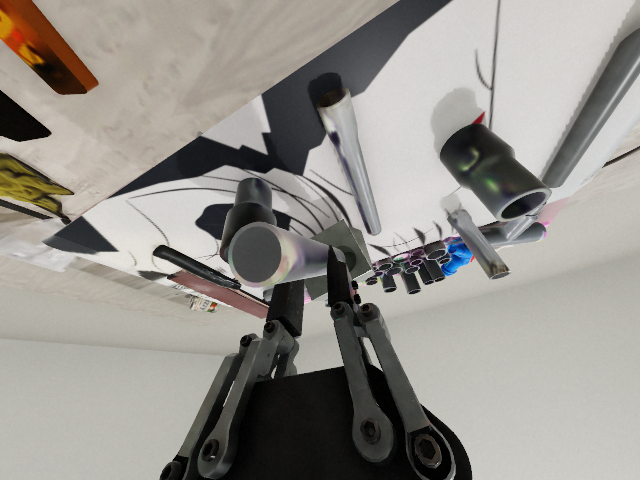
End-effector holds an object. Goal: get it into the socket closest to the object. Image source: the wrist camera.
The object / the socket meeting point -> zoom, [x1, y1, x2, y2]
[280, 200, 380, 300]
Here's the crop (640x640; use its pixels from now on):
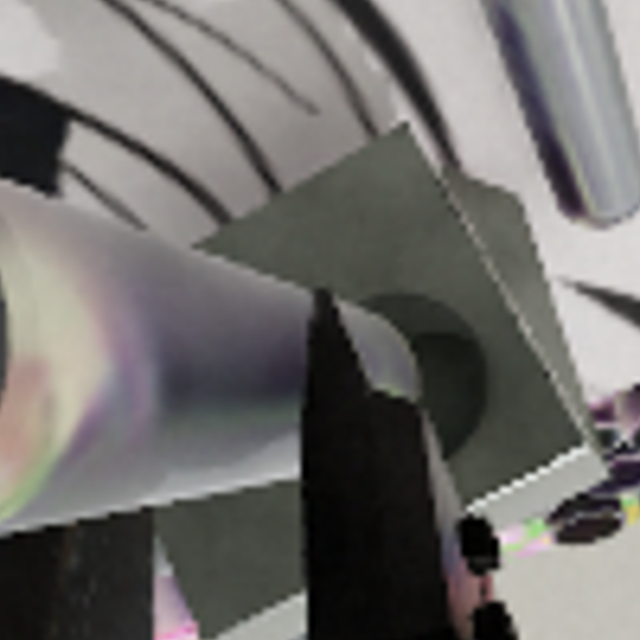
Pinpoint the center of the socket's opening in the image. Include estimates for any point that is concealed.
[395, 382]
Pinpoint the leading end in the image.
[340, 386]
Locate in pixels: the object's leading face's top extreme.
[336, 306]
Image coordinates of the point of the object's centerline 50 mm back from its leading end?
[257, 379]
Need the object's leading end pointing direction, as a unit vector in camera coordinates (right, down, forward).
[0.27, 0.11, 0.96]
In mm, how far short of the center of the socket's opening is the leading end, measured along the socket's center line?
Unclear at this size: roughly 0 to 22 mm. A closer look would help.
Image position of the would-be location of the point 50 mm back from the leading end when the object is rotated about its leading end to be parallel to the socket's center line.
[240, 322]
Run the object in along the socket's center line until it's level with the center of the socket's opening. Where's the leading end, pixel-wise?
[348, 391]
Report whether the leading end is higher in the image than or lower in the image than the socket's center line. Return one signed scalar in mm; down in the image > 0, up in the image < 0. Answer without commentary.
+1.0
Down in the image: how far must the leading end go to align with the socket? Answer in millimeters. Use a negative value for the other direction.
-1.0
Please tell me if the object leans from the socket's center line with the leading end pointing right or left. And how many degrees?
Left, 2.5°
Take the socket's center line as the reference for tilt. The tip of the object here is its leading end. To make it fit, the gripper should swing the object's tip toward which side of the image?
Right
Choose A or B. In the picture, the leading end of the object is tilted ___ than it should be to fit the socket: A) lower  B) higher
B
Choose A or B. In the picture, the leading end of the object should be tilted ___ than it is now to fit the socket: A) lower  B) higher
A
